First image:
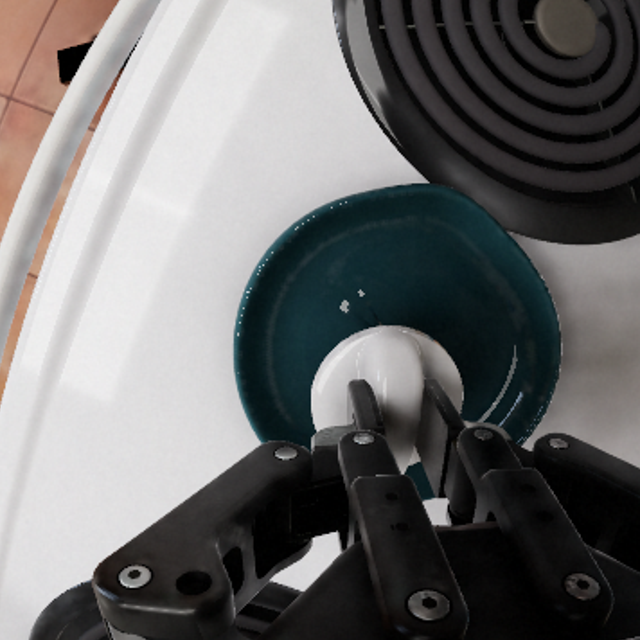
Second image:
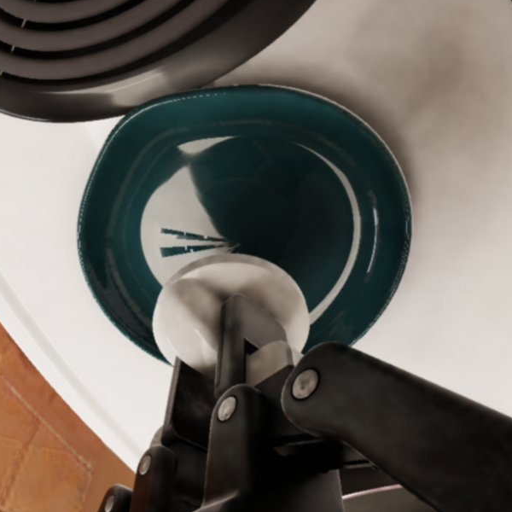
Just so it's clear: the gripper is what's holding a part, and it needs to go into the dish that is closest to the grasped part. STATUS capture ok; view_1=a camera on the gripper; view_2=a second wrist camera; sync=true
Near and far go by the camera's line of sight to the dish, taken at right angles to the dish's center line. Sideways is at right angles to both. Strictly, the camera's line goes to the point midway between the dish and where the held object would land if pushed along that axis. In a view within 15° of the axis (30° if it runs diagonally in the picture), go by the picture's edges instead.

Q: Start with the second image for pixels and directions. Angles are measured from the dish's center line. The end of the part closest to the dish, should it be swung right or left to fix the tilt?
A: It should be swung right.
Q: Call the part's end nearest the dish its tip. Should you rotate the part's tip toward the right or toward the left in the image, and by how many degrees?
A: Toward the right, 4°
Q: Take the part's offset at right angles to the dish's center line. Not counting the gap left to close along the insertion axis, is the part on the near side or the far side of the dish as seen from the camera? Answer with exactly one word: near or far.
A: far
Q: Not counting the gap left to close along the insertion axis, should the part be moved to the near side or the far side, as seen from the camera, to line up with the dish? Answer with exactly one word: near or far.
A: near
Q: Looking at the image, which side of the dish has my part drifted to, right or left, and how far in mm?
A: Left, 2 mm
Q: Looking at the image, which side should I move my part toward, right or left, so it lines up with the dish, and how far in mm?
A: Right, 2 mm
